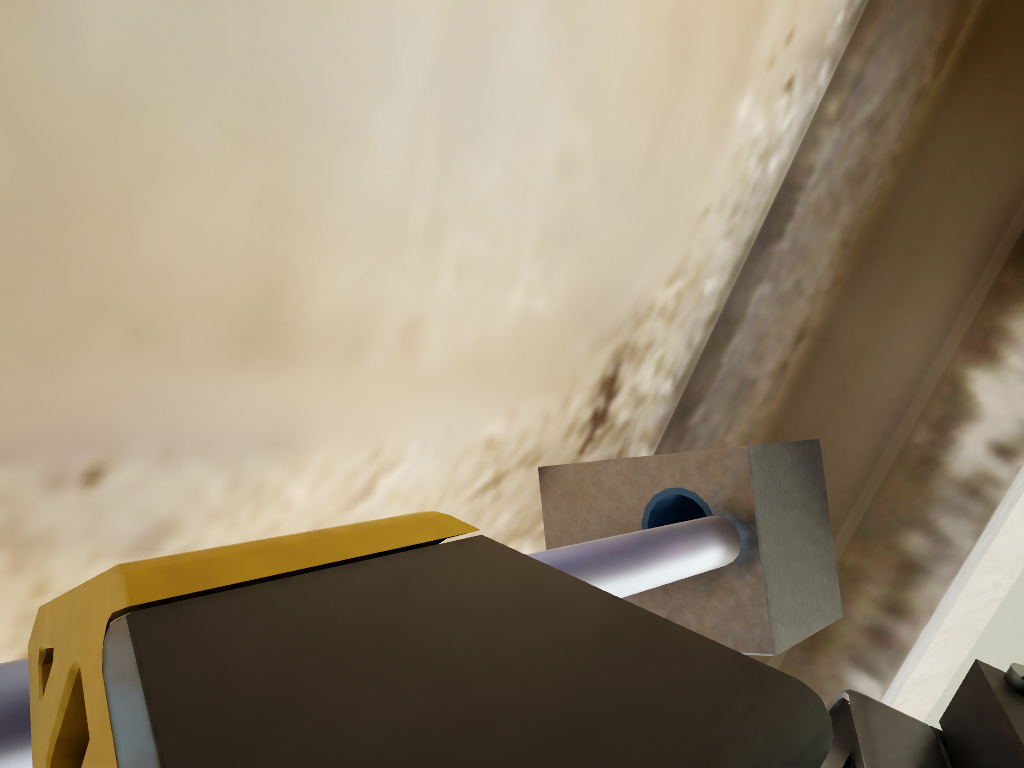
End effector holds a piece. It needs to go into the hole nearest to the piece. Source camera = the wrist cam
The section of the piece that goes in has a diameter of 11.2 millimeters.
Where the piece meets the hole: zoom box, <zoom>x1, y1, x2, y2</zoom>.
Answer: <zoom>590, 410, 870, 690</zoom>
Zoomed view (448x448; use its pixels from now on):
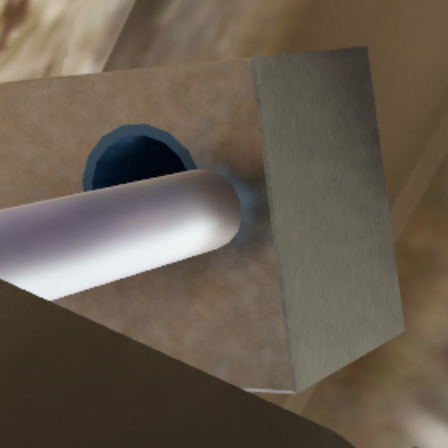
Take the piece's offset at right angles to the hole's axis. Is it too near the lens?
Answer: Yes
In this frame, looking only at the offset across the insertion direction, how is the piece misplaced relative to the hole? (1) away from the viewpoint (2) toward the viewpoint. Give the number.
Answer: 2
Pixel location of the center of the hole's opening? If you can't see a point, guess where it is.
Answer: [141, 191]
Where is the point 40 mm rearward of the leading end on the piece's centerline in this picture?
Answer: [55, 247]
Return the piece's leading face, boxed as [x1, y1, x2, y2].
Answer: [168, 169, 241, 249]
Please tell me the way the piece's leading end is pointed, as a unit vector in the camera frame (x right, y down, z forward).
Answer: [0.63, 0.02, 0.78]
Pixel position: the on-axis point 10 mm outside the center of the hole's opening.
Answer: [107, 199]
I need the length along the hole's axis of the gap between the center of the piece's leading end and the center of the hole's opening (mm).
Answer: 1.7 mm
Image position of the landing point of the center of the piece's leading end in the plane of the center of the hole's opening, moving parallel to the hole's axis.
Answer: [209, 207]
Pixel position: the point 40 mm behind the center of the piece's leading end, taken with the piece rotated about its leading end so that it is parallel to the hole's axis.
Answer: [57, 250]
